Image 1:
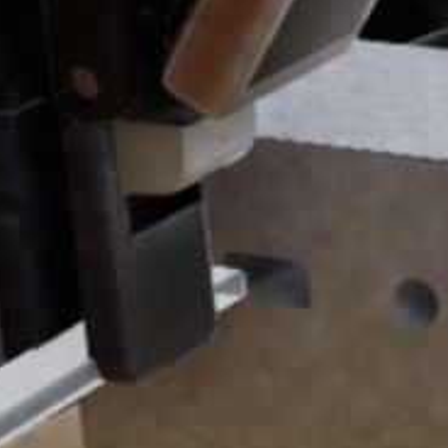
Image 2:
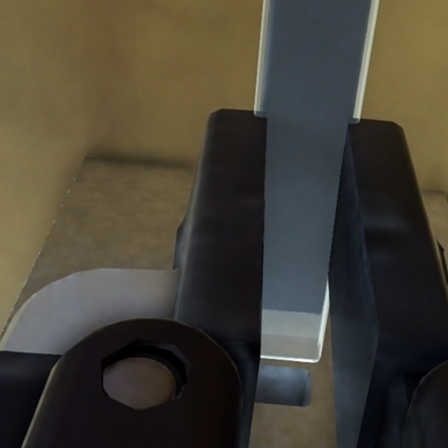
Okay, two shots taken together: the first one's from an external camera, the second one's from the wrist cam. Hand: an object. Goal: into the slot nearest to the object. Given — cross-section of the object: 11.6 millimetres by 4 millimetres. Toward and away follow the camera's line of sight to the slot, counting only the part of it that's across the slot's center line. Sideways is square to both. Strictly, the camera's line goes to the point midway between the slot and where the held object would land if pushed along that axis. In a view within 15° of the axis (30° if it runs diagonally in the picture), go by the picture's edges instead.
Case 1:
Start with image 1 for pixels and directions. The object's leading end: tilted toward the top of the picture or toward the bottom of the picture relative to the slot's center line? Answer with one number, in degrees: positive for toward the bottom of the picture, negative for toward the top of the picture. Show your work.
Leading end at (213, 277)
30 mm back along its center line: (89, 352)
If it were straight, that would be at (86, 349)
The difference has a component of 4.1 px toward the bottom of the picture
At about 7.33 px/mm, that's 4.1 / 7.33 = 0.6 mm
Its back end leans asin(0.6 / 30) = 1° that way, so its leading end points toward the top of the picture
Answer: -1
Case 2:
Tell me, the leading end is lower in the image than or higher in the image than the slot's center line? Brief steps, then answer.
Leading end at (213, 277), slot at (267, 280)
Gap along the axis ≈ 11.0 mm
Pushed straight in, it lands at (257, 252)
Its miss has a component of 29.2 px toward the top of the picture
Scale that way ≈ 6.92 px/mm
Offset = 29.2 / 6.92 = 4.2 mm
Answer: Higher
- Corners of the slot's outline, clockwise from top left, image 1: (223, 250), (307, 262), (311, 310), (228, 297)
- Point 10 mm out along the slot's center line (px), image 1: (227, 303)
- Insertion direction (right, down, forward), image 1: [0.53, -0.33, 0.78]
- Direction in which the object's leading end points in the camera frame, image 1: [0.52, -0.35, 0.78]
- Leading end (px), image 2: (276, 350)
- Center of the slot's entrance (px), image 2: (260, 383)
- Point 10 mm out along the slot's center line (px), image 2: (267, 333)
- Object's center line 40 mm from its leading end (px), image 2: (310, 78)
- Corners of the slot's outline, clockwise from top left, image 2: (212, 360), (310, 369), (311, 407), (208, 398)
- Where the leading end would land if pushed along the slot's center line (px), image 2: (268, 406)
